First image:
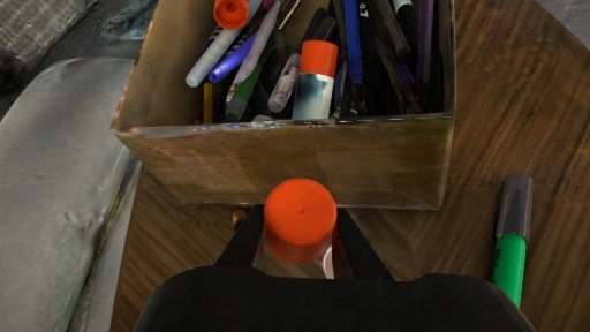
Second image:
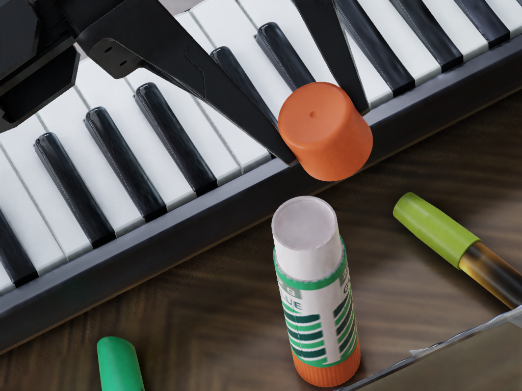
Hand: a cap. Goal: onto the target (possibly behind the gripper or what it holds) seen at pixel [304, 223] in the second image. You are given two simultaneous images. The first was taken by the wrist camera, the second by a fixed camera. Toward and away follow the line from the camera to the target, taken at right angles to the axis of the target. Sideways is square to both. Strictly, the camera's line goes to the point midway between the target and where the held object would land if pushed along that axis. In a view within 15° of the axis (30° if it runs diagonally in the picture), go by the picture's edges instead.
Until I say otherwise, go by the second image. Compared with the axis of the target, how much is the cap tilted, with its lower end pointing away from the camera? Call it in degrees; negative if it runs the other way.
4
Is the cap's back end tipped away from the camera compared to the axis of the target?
No
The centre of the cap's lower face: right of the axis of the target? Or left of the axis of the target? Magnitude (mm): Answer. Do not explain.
Right, 14.8 mm
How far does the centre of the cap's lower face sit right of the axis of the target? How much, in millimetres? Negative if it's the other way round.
14.8
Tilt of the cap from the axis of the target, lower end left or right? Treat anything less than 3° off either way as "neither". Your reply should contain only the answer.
Right
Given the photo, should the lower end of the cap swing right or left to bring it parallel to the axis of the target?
Left
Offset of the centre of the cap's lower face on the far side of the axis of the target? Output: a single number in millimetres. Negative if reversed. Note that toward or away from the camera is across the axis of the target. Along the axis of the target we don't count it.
3.8
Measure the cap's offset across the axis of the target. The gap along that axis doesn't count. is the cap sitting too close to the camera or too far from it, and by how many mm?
too far from the camera, 3.8 mm
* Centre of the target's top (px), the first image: [346, 262]
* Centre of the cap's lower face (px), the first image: [297, 231]
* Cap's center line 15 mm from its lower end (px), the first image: [299, 218]
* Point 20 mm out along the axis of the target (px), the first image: [341, 248]
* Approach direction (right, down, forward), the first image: [0.21, 0.48, 0.85]
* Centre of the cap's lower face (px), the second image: [336, 147]
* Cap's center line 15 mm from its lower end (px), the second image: [321, 126]
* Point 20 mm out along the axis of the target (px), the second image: [298, 191]
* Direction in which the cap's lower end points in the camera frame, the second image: [0.35, 0.44, 0.83]
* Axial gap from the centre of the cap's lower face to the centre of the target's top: 37.1 mm
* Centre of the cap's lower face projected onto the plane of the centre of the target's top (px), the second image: [344, 207]
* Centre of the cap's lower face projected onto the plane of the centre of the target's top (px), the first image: [314, 259]
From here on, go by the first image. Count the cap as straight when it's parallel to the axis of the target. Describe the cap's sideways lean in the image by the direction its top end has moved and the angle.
Right, 13°
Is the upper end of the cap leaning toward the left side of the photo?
No
